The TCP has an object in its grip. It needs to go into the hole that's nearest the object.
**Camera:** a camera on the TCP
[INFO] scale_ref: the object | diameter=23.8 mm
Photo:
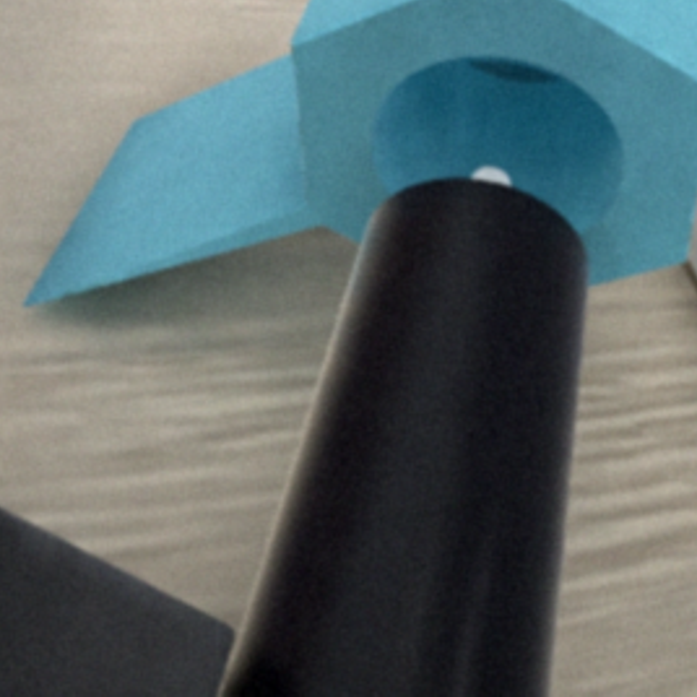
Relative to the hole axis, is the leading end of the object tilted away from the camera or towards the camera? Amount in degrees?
towards, 1°
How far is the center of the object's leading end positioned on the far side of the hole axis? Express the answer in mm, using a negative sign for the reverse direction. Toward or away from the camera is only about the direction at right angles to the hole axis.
2
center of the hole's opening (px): (495, 159)
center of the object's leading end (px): (491, 181)
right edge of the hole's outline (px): (622, 184)
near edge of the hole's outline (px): (515, 59)
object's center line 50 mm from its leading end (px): (402, 629)
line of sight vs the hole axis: 43°
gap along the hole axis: 1 mm
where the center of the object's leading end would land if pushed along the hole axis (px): (492, 174)
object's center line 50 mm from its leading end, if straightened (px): (404, 625)
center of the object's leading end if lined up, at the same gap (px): (494, 165)
